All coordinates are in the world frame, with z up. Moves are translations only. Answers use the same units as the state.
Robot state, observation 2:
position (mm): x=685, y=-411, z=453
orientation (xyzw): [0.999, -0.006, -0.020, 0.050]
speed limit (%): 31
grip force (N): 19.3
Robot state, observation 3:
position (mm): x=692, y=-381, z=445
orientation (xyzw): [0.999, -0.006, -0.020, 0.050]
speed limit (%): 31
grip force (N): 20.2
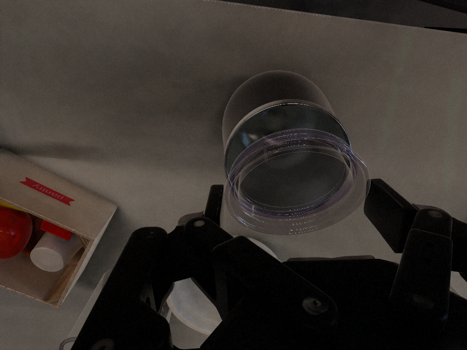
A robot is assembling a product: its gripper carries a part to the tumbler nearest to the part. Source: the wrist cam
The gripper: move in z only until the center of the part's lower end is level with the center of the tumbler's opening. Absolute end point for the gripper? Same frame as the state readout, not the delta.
x=692, y=-381, z=433
